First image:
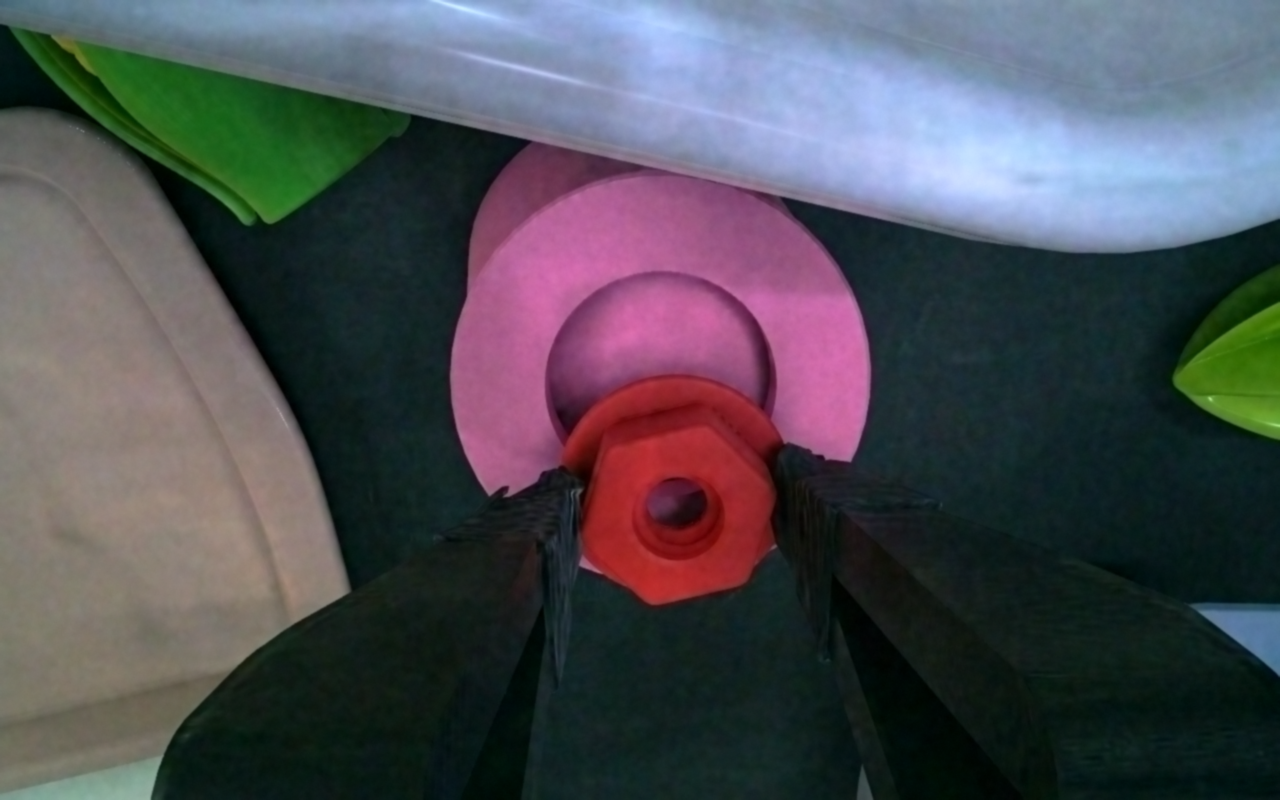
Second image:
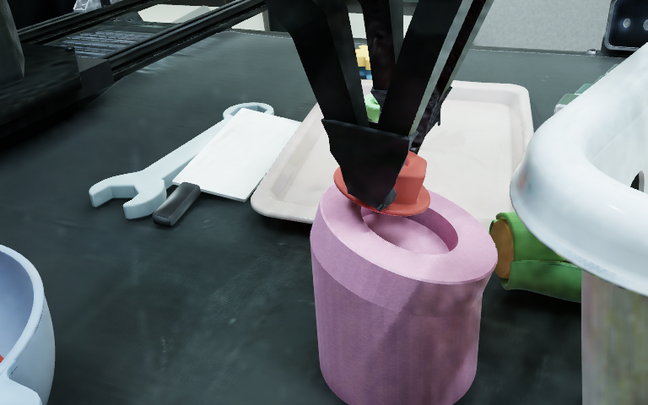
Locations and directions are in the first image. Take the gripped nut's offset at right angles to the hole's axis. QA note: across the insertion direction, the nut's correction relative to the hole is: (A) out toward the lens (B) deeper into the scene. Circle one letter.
A

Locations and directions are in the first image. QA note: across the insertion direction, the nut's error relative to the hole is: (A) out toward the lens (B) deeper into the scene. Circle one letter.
B

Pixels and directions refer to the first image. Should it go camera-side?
Yes.

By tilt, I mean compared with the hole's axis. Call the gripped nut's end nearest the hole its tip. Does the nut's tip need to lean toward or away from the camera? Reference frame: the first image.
It needs to lean away from the camera.

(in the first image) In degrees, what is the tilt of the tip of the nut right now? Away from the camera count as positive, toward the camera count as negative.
-2°

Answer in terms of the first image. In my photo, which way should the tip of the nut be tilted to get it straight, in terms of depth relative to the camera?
Away from the camera
